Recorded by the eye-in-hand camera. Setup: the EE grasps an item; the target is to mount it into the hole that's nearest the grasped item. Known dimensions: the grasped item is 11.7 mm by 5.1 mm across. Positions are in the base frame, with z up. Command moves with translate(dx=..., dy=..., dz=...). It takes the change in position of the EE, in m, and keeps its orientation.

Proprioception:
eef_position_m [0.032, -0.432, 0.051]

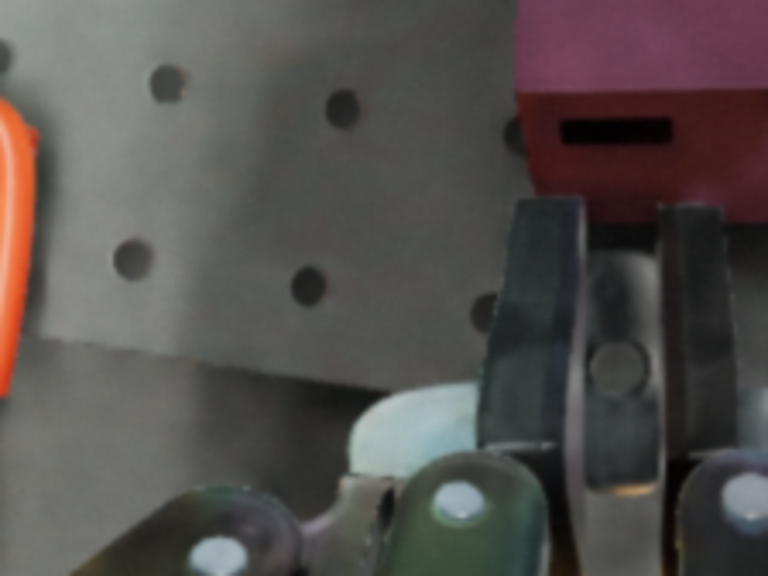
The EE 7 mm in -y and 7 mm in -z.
translate(dx=0.000, dy=-0.007, dz=-0.007)
